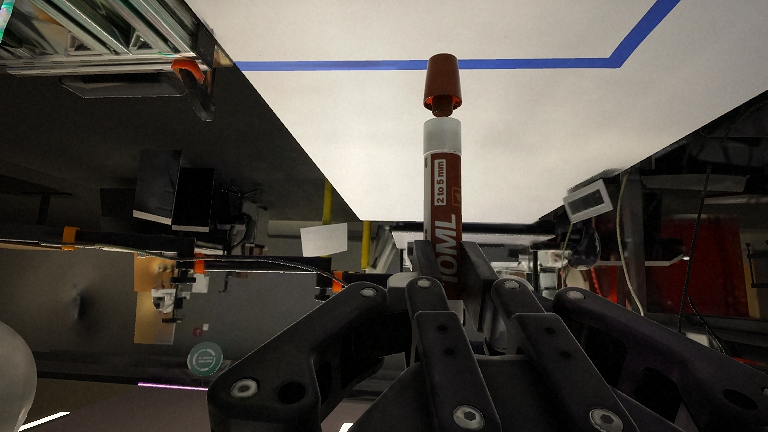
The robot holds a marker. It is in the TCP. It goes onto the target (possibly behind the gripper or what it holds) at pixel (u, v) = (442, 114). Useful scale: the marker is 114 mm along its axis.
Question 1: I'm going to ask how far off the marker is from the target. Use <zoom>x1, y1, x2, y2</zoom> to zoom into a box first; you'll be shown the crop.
<zoom>370, 80, 500, 210</zoom>
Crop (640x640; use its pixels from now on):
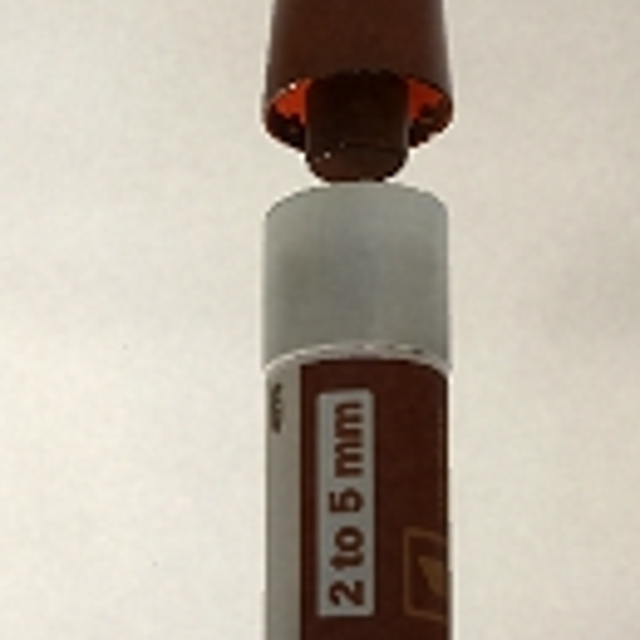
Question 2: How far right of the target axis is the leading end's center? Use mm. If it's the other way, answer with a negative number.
0
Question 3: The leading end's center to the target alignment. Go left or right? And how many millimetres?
0 mm
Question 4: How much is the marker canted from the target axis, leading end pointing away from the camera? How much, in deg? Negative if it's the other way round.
-1
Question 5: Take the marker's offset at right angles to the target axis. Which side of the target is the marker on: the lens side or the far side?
the lens side
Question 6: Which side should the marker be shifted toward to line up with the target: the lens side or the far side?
the far side
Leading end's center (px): (355, 218)
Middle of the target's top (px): (356, 167)
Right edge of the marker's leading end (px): (449, 214)
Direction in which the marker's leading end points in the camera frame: [0.02, -0.99, 0.17]
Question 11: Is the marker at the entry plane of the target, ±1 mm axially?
No
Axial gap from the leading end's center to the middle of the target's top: 7 mm
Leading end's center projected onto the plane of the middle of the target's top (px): (355, 152)
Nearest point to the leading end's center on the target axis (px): (356, 232)
